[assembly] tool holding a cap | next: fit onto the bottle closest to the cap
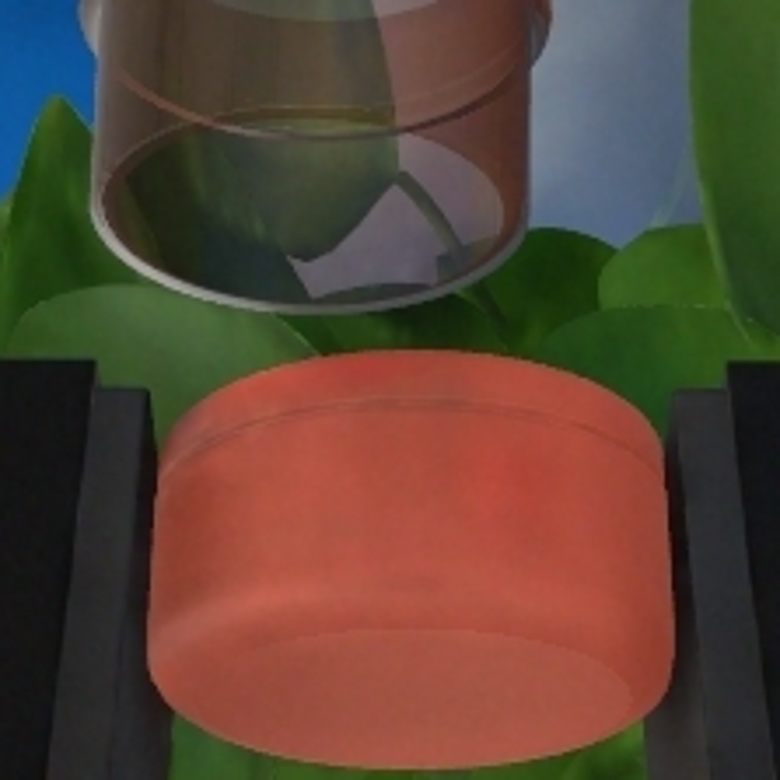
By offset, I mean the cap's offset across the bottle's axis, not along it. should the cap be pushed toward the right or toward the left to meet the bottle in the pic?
toward the left
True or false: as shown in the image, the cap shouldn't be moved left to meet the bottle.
False
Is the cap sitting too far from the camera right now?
Yes
